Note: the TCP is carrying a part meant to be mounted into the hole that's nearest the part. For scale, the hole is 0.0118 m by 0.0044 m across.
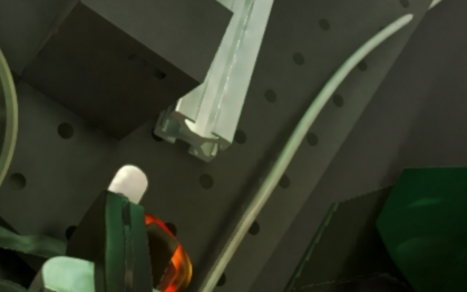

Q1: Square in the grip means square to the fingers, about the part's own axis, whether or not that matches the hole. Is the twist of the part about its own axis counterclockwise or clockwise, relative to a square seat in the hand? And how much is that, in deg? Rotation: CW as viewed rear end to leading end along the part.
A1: counterclockwise, 8 degrees

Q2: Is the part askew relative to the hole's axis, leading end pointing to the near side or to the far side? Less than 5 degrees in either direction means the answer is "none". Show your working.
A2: If it were straight, the part would be seen about 65° from end-on
It's seen about 74° from end-on
Its rear end leans 74 - 65 = 9° to the far side, so its leading end points to the near side
So: near side

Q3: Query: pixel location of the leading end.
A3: [138, 168]

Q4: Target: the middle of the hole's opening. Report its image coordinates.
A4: [147, 66]

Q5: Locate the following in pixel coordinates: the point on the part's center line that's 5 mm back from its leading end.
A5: [129, 183]

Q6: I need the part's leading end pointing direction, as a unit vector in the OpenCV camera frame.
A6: [0.47, -0.83, 0.30]

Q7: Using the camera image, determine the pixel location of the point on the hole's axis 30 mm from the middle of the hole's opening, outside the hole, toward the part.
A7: [105, 151]

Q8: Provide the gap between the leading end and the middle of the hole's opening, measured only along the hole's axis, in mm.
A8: 30.3 mm

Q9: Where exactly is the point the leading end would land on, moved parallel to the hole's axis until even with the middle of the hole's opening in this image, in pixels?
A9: [177, 81]
